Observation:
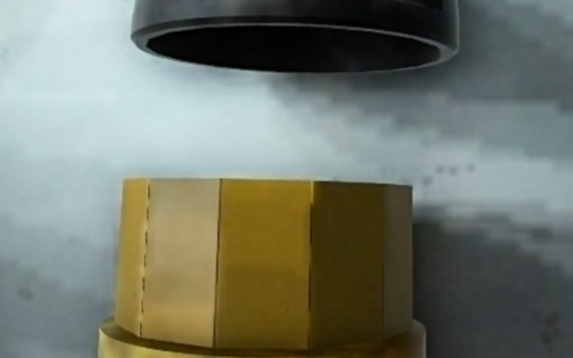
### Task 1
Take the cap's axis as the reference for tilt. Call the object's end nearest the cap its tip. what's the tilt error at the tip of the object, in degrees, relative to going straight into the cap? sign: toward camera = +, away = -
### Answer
-3°

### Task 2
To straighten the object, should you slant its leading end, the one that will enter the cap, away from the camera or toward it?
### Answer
toward

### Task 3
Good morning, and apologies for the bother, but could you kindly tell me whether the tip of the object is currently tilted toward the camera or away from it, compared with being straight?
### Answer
Away

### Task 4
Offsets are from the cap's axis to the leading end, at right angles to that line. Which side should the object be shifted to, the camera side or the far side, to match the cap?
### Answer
The camera side, 2.5 mm.

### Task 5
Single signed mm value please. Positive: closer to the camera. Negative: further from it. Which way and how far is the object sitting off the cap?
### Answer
-2.5

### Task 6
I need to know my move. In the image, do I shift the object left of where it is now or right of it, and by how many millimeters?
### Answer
Right of it, 3.5 mm

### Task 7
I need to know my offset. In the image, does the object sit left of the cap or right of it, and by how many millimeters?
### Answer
Left of it, 3.5 mm
